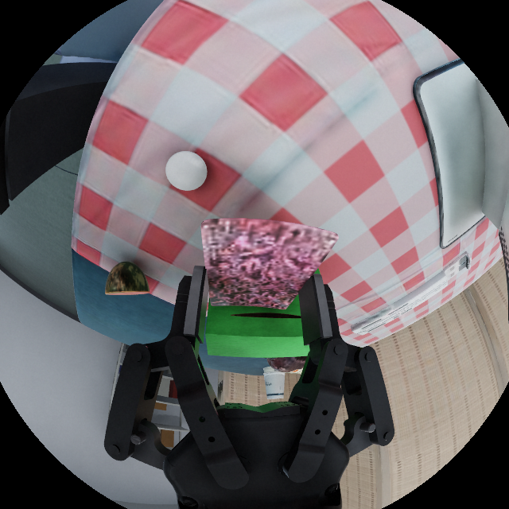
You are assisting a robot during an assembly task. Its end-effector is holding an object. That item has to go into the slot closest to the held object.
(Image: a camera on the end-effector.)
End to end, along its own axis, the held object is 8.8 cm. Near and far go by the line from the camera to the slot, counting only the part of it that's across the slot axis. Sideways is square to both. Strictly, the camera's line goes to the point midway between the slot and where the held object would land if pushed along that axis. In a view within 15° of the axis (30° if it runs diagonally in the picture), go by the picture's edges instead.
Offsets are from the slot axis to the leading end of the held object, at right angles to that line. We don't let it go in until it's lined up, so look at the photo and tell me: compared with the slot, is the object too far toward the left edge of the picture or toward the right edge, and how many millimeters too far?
Toward the left edge, 18.7 mm
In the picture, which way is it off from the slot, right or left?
left
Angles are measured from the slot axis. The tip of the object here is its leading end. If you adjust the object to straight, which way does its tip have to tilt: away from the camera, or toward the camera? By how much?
Toward the camera, 8.3 degrees
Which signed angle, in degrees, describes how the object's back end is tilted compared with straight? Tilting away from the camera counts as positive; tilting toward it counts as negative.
-8.3°
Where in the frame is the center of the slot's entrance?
(272, 315)
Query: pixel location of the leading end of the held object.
(248, 307)
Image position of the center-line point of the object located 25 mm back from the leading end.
(253, 293)
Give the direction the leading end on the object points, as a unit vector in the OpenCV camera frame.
[-0.14, 0.59, 0.80]
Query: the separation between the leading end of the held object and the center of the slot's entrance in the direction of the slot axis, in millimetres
2.6
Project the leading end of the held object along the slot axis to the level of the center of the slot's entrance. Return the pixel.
(248, 308)
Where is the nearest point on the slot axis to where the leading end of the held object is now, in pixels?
(272, 313)
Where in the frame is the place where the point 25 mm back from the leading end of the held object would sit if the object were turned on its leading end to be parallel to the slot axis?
(254, 288)
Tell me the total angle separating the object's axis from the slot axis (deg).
8.3
